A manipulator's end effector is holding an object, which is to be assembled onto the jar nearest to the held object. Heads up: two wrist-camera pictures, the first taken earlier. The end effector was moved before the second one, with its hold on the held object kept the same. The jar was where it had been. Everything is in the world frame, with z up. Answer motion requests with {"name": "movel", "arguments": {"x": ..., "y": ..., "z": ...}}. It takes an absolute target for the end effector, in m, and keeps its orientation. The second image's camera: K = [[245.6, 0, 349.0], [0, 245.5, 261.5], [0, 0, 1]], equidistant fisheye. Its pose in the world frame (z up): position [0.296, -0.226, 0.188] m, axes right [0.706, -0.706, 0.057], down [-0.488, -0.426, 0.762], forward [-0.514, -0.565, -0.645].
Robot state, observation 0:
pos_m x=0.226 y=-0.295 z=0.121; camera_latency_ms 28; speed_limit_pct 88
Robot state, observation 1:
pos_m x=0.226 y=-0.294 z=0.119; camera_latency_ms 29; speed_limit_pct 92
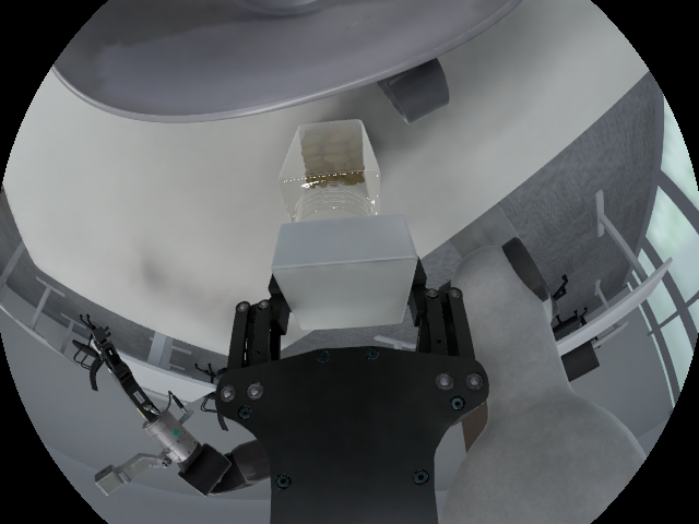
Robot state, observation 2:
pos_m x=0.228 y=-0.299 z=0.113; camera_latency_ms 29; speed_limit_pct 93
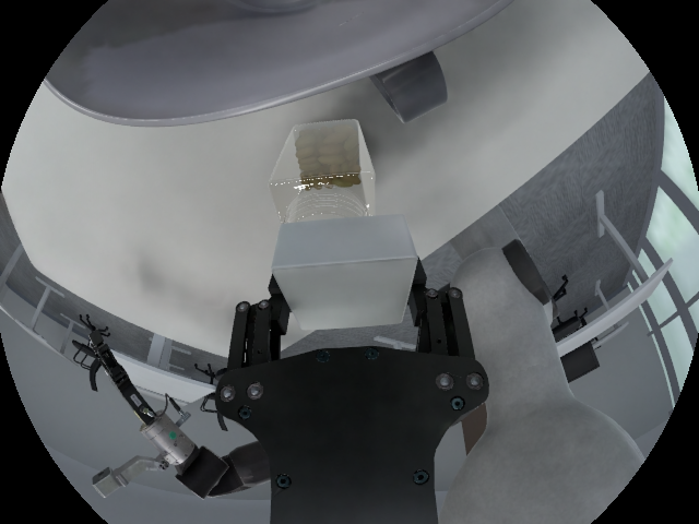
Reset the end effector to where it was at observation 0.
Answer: {"name": "movel", "arguments": {"x": 0.226, "y": -0.295, "z": 0.121}}
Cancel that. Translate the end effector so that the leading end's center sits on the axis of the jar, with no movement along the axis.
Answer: {"name": "movel", "arguments": {"x": 0.226, "y": -0.287, "z": 0.113}}
